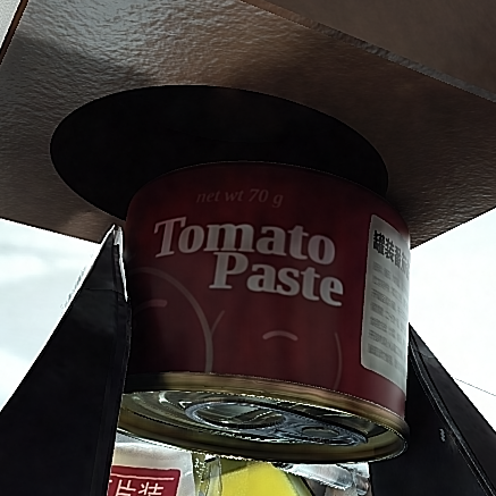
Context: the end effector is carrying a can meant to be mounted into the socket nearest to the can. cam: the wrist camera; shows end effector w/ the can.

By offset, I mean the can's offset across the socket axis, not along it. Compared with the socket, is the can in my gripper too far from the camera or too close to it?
It's too far from the camera.
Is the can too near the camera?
No
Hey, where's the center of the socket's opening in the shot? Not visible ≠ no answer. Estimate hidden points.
x=218, y=178
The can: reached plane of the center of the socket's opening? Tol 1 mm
Yes
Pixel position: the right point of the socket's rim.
x=385, y=195
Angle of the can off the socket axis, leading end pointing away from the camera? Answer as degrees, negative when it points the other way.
1
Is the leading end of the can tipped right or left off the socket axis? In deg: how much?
Right, 1 degree
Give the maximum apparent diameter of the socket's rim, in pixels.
340 px
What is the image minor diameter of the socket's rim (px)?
155 px
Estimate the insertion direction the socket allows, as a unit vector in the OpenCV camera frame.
[0.09, -0.92, 0.38]
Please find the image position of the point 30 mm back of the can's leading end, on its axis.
x=251, y=384
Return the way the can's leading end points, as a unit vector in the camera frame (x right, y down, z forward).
[0.11, -0.91, 0.40]
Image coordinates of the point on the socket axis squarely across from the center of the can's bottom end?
x=218, y=183
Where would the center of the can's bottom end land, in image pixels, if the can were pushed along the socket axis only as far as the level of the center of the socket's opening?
x=268, y=223
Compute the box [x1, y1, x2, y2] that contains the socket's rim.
[49, 85, 387, 244]
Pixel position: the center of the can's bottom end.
x=267, y=227
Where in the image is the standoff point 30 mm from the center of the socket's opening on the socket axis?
x=199, y=349
